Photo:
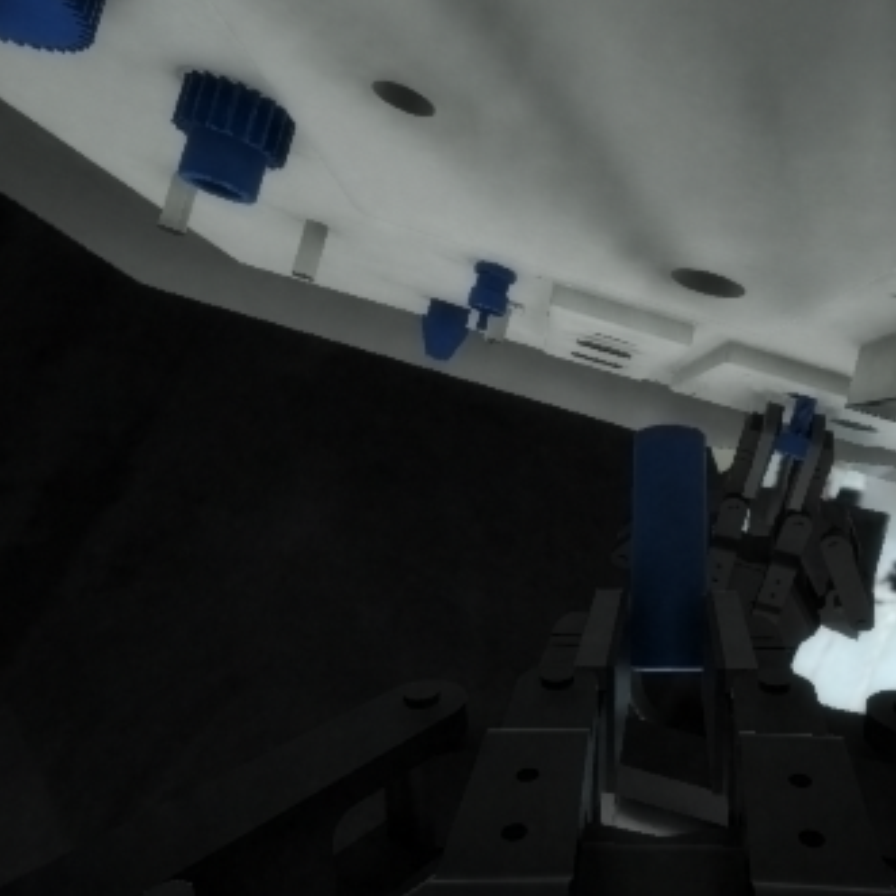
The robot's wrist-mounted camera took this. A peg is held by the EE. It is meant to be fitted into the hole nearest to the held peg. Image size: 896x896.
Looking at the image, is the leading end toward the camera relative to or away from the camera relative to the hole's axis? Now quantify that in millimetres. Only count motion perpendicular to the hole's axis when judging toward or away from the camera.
away, 4.6 mm
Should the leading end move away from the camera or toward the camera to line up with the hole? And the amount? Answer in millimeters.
toward, 4.6 mm
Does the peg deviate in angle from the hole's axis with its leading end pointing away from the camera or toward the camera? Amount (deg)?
away, 15 degrees
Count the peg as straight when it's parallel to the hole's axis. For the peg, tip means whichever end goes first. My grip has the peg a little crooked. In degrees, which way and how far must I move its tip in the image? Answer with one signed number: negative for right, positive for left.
-13°
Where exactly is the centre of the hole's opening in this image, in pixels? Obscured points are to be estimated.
[707, 284]
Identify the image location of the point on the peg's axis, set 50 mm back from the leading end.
[668, 668]
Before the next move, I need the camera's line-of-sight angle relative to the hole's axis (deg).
74 degrees
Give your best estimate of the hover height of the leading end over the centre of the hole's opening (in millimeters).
33.6 mm
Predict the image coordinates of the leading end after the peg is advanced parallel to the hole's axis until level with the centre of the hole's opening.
[707, 290]
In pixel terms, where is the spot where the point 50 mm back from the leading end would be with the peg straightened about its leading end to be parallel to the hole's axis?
[612, 655]
